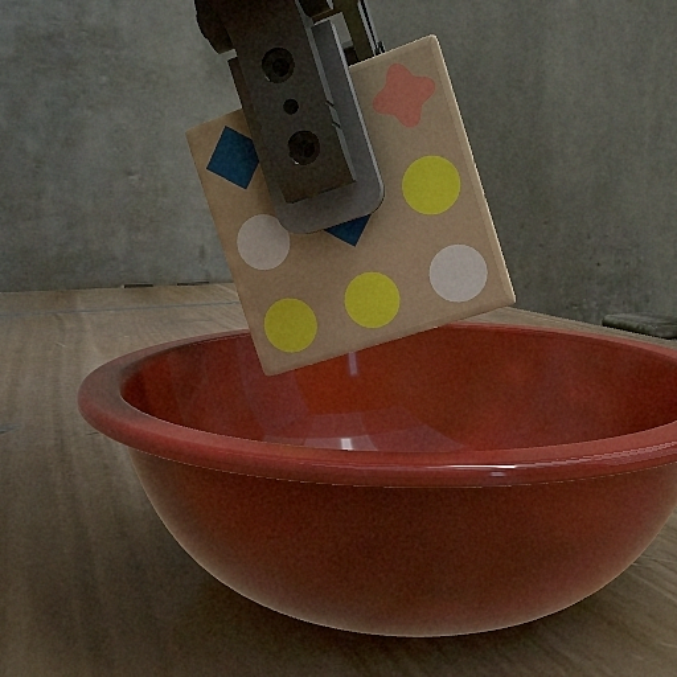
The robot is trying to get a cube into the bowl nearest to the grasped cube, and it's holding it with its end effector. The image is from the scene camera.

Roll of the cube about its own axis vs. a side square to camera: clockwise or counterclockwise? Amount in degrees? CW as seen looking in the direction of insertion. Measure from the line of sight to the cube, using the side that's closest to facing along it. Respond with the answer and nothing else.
clockwise, 9 degrees

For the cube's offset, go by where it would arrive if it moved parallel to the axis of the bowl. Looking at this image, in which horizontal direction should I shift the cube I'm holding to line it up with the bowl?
To the right.

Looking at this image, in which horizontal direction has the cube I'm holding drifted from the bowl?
To the left.

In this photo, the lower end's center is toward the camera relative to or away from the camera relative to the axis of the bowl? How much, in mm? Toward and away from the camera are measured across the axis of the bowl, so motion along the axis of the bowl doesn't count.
toward, 13.1 mm

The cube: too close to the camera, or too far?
Too close

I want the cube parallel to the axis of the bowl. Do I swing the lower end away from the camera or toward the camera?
away

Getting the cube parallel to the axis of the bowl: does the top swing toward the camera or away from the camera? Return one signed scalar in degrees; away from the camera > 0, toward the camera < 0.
-3

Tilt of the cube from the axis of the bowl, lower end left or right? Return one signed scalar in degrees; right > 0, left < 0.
17

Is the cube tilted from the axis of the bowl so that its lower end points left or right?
right
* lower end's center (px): (401, 326)
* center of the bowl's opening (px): (404, 364)
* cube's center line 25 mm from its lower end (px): (370, 229)
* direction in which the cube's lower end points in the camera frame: [0.30, 0.95, 0.08]
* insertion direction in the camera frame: [0.01, 0.99, 0.17]
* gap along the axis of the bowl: 12.0 mm
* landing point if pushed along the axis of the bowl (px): (401, 374)
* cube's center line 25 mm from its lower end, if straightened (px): (401, 224)
